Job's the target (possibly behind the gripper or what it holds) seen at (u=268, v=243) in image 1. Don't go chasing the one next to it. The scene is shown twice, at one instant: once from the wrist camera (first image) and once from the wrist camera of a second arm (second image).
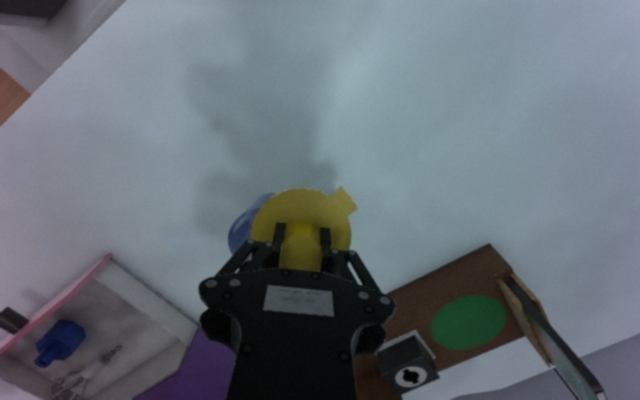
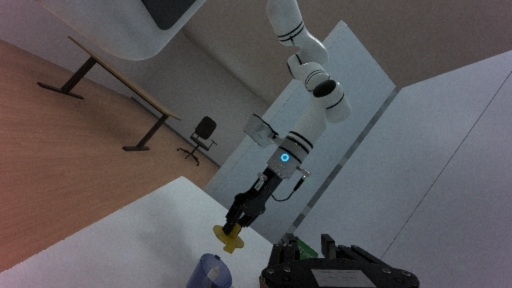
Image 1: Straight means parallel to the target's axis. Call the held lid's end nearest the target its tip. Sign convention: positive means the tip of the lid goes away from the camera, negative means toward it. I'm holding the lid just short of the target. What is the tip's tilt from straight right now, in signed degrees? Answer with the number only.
10

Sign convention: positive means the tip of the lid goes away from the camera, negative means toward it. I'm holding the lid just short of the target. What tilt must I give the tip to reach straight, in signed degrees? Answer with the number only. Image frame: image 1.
-10

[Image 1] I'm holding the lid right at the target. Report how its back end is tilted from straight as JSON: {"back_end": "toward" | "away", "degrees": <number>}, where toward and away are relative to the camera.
{"back_end": "toward", "degrees": 10}

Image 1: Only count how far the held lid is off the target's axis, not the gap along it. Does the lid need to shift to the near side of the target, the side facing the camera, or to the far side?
far

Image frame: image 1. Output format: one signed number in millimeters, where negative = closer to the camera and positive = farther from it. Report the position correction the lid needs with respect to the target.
33.5

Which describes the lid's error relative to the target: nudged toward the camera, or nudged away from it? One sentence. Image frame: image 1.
It's nudged toward the camera.

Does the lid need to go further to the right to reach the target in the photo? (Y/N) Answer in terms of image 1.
N

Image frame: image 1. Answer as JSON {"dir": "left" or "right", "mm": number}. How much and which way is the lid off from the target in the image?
{"dir": "right", "mm": 24.1}

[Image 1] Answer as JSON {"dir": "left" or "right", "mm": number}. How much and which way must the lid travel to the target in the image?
{"dir": "left", "mm": 24.1}
